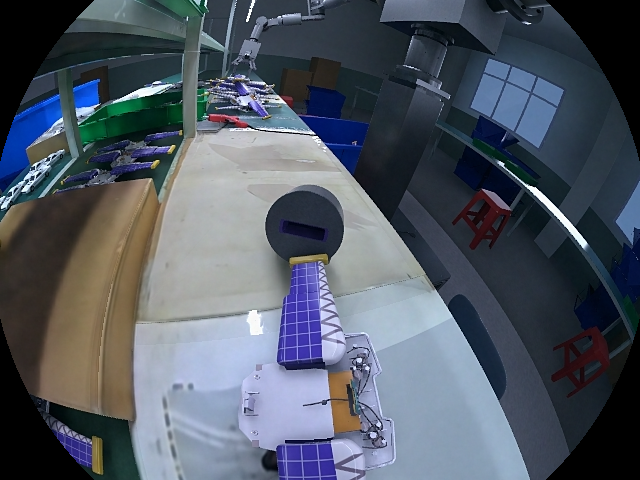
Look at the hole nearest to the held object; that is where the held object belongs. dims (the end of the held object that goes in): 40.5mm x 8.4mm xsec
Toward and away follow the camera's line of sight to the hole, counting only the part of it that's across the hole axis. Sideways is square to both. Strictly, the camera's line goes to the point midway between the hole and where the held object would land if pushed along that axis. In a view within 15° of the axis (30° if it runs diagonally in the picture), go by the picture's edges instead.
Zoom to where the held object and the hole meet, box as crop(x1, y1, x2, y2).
crop(200, 190, 420, 410)
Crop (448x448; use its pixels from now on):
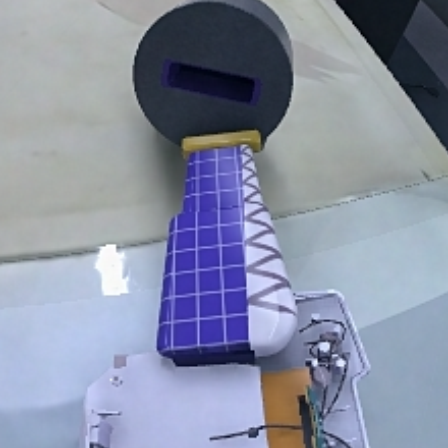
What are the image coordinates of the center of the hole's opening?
(210, 82)
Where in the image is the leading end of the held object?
(221, 138)
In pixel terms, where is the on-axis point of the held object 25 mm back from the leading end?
(223, 171)
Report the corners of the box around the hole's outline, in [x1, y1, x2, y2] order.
[166, 61, 256, 103]
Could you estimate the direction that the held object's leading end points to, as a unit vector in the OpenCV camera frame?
[-0.08, -0.58, 0.81]
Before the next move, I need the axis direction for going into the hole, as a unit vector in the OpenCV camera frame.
[0.10, -0.36, 0.93]
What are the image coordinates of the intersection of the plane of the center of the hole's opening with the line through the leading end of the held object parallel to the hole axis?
(223, 132)
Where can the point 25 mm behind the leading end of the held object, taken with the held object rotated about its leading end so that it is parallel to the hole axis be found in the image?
(213, 161)
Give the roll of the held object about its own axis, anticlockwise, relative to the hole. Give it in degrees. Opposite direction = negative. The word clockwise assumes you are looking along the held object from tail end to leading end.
15
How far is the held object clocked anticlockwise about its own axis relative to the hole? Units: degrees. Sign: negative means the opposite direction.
15
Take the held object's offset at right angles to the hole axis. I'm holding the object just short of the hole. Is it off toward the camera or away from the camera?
It's off away from the camera.
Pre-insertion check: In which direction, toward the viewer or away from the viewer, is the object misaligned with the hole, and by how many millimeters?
Away from the viewer, 24 mm
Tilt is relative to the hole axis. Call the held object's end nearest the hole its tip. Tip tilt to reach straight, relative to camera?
10° away from the camera.
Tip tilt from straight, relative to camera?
10° toward the camera.
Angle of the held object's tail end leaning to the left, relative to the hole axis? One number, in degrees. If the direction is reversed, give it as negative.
-15
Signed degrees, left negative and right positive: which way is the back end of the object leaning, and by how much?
+15°
